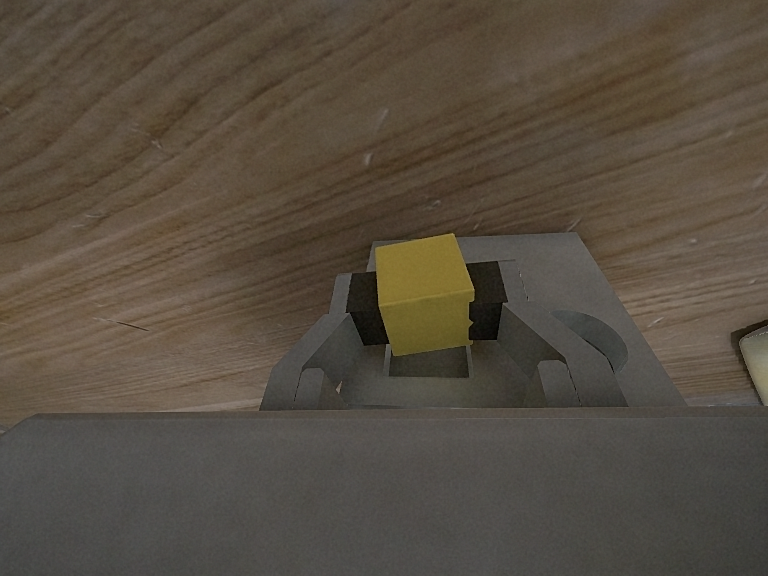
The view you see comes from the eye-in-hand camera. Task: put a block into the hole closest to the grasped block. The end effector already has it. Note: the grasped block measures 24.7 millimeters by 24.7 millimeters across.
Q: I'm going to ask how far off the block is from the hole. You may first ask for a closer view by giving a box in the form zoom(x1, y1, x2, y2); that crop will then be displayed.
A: zoom(330, 200, 540, 410)
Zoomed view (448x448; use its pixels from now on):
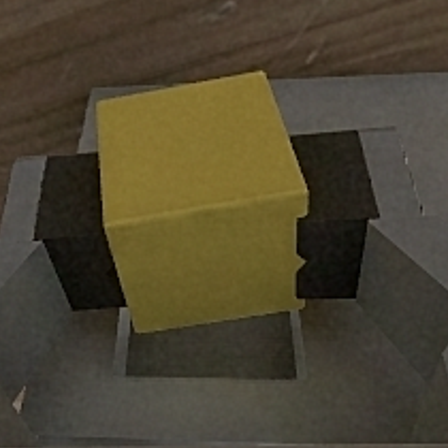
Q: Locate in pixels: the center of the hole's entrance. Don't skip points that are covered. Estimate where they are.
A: (207, 301)
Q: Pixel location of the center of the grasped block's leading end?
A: (206, 256)
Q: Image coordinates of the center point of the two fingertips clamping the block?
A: (200, 165)
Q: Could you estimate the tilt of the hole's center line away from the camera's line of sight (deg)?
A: 39°
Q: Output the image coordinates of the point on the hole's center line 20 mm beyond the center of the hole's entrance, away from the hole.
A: (203, 213)
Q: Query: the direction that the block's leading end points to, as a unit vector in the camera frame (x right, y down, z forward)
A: [0.18, 0.68, 0.71]
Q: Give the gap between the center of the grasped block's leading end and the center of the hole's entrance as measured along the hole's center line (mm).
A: 9 mm
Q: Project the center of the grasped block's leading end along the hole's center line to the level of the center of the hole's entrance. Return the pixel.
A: (208, 292)
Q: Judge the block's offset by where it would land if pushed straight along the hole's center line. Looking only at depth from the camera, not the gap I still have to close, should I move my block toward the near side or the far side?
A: Toward the near side.
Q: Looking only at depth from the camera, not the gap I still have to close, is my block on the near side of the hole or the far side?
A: It's on the far side.
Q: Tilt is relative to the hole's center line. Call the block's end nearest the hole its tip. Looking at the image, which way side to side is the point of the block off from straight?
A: Right
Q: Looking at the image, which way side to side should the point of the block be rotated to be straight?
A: Left
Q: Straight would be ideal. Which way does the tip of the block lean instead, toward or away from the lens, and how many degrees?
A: Away from the lens, 5°
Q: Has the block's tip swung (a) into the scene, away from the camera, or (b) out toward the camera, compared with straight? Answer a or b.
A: a
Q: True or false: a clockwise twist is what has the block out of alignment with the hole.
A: False
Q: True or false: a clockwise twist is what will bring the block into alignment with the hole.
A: True
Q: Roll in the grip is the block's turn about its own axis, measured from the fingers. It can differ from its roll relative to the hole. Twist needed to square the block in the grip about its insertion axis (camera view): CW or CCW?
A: CW
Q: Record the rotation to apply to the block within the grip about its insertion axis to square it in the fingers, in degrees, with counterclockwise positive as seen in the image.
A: -7°
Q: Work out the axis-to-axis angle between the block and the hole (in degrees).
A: 6°
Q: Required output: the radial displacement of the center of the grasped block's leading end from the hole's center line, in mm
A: 2 mm
